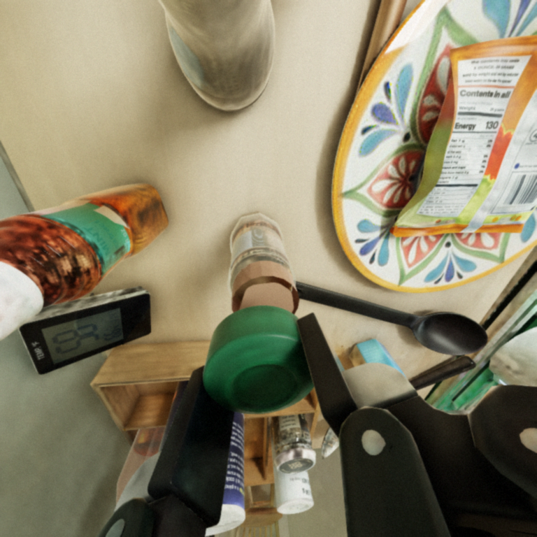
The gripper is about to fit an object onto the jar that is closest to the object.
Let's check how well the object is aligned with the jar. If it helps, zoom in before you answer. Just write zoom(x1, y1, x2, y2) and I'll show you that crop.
zoom(160, 240, 350, 430)
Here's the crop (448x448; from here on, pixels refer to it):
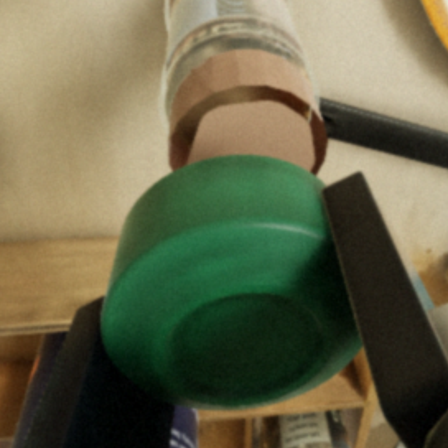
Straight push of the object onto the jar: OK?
Not yet. Tilt the object's tail end 3.6° to the far side, pivoting on its leading end. Shift the object 5.0 mm right. Then guide it straight on.
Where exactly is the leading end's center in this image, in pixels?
[235, 246]
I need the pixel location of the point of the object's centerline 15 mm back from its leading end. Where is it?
[242, 322]
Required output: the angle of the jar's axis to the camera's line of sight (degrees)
40.2°
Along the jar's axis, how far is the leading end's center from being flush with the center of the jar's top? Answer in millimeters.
24.0 mm
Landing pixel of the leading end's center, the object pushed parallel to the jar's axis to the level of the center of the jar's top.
[228, 158]
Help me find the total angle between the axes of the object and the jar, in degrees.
3.6°
